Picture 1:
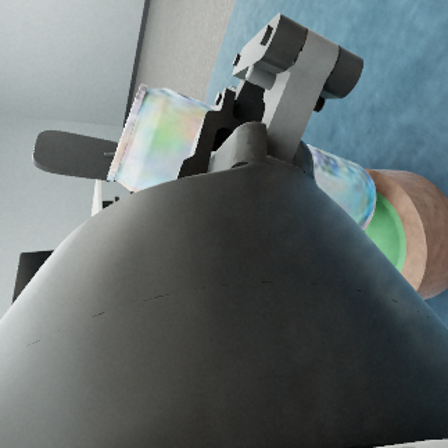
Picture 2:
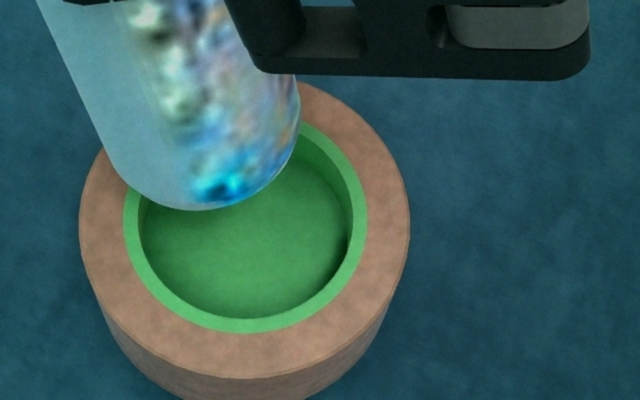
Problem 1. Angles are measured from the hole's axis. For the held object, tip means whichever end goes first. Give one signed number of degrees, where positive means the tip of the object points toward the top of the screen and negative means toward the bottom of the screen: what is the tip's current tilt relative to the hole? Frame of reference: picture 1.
-16

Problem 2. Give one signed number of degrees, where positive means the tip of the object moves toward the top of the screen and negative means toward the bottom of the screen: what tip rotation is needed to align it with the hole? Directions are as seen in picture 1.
16

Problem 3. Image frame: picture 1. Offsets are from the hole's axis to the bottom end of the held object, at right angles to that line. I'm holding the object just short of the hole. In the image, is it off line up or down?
up

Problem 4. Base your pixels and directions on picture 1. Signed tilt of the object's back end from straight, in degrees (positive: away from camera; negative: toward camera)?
+3°

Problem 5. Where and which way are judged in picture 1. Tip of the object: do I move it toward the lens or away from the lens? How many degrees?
Away from the lens, 3°

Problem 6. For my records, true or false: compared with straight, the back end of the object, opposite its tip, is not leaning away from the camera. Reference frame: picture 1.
False
